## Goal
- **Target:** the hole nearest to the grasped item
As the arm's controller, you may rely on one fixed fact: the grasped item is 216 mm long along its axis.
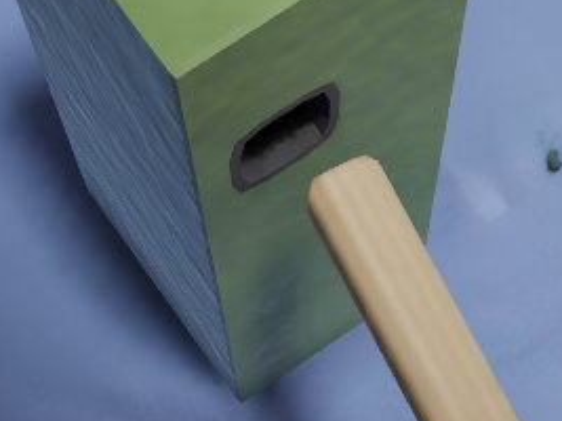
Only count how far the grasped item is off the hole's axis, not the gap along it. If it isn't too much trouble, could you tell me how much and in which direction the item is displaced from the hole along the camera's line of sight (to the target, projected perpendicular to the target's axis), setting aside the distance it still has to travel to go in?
3.1 mm toward the camera
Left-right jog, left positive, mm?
1.4 mm
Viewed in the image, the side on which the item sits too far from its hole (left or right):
Right
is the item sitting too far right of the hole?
yes
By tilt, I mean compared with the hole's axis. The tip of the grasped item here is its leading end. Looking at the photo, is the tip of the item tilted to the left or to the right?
To the right.
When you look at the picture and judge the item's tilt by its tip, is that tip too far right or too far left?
The tip is too far right.
